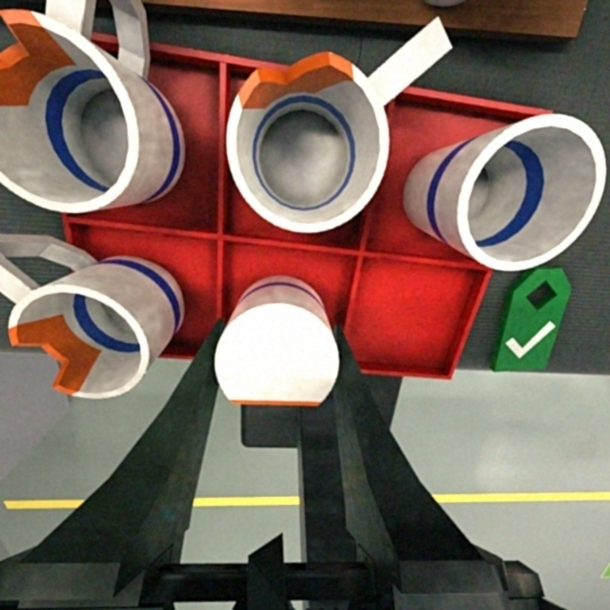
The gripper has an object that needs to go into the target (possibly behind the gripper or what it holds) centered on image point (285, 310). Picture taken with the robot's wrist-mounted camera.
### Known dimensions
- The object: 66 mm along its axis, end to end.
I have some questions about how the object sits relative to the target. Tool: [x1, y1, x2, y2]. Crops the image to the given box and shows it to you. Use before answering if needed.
[130, 180, 440, 490]
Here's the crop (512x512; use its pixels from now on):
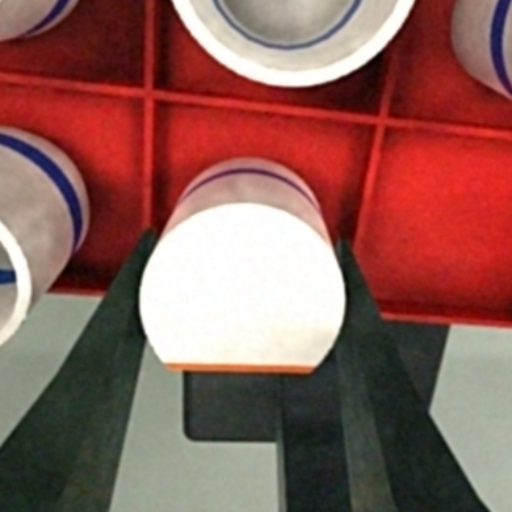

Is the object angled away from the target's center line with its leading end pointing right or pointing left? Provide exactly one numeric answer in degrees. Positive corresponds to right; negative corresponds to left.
-0.1

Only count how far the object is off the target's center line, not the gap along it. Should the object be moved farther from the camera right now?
No

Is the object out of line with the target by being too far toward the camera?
No

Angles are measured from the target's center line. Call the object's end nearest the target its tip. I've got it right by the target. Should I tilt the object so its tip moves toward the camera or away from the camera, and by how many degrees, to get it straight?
Tip toward the camera, 12.4°

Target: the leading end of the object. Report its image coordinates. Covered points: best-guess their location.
[248, 232]

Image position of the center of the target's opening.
[256, 214]

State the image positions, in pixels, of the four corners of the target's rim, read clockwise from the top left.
[152, 98], [377, 124], [341, 309], [148, 294]

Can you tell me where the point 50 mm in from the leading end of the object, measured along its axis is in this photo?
[245, 280]

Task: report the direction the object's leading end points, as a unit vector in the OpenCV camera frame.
[-0.06, -0.18, 0.98]

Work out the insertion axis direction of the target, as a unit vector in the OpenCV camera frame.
[-0.05, -0.39, 0.92]

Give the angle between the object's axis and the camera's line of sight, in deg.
13.5°

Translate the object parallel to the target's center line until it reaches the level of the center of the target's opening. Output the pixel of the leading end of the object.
[249, 221]

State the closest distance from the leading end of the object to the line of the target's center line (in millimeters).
3.9 mm
